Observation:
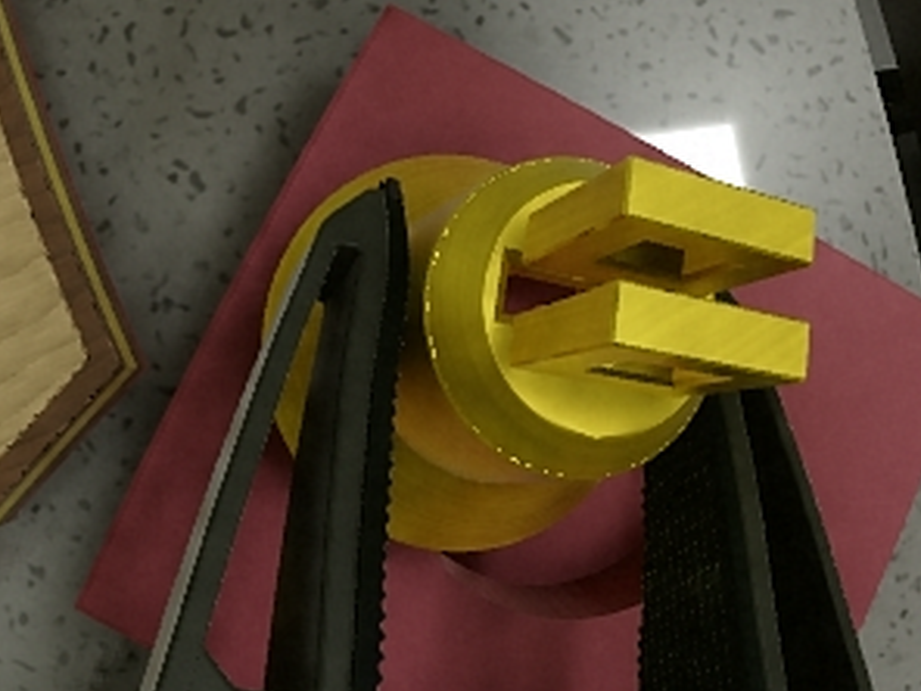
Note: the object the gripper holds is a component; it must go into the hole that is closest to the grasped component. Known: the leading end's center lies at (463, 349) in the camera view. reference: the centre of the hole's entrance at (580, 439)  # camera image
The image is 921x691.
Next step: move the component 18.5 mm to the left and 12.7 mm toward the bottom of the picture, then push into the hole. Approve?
No. That move goes the wrong way. Tilt the component's tail end 11° to the left and 4° toward the bottom of the picture, pivoting on its leading end. Move the component 18.5 mm to the right and 12.7 mm toward the bottom of the picture. Then slide it straight in.
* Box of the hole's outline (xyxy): [394, 255, 748, 618]
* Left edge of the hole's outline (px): (392, 439)
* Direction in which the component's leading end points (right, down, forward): [-0.40, 0.23, 0.89]
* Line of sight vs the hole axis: 15°
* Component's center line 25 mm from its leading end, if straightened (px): (495, 342)
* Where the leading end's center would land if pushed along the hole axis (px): (454, 351)
